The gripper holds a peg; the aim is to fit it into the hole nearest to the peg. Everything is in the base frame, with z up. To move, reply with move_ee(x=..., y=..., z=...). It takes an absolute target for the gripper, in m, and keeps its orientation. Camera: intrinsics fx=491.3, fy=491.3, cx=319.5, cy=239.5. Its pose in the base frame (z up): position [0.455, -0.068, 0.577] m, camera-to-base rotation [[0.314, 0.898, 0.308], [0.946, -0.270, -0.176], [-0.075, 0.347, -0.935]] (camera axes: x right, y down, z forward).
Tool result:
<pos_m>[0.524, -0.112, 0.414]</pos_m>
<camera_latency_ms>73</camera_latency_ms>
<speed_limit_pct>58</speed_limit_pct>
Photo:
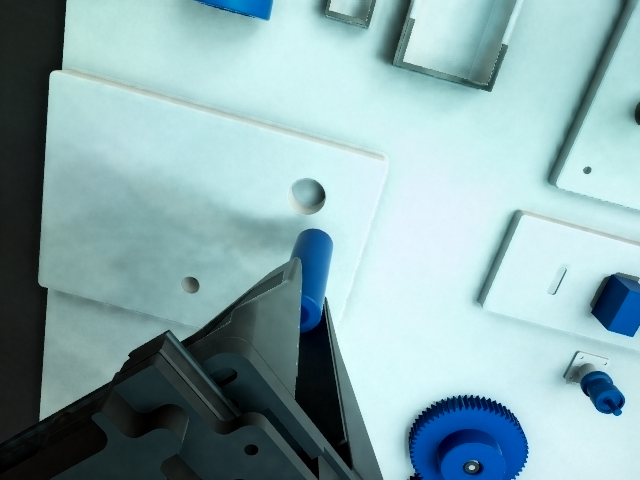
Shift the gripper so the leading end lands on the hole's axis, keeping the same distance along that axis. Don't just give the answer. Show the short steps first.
Now at [0.524, -0.112, 0.414]
Move by [-0.016, 0.000, 0.000]
x: 0.524 - 0.016 = 0.508
y: -0.112 + 0.000 = -0.112
z: 0.414 + 0.000 = 0.414
Answer: move_ee(x=0.508, y=-0.112, z=0.414)
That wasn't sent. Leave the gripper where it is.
move_ee(x=0.524, y=-0.112, z=0.414)
